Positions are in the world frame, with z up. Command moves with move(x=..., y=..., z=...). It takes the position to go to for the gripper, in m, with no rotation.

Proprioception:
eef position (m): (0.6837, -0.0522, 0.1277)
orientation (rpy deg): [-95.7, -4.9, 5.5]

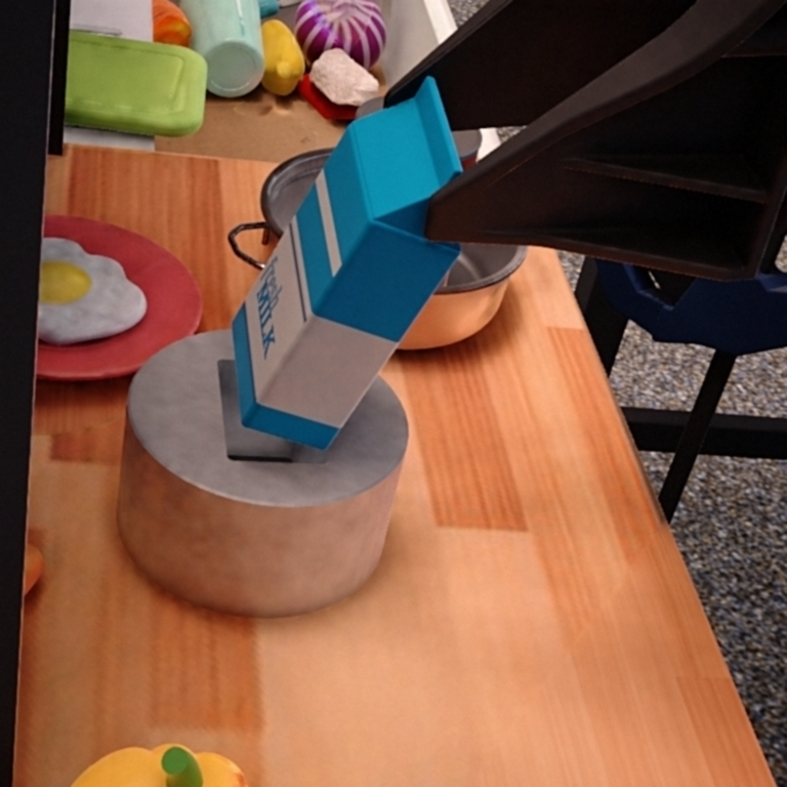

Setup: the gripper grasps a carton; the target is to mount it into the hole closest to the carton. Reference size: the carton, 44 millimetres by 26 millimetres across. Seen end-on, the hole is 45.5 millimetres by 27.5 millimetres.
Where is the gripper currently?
(0.6837, -0.0522, 0.1277)
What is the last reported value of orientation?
[-95.7, -4.9, 5.5]
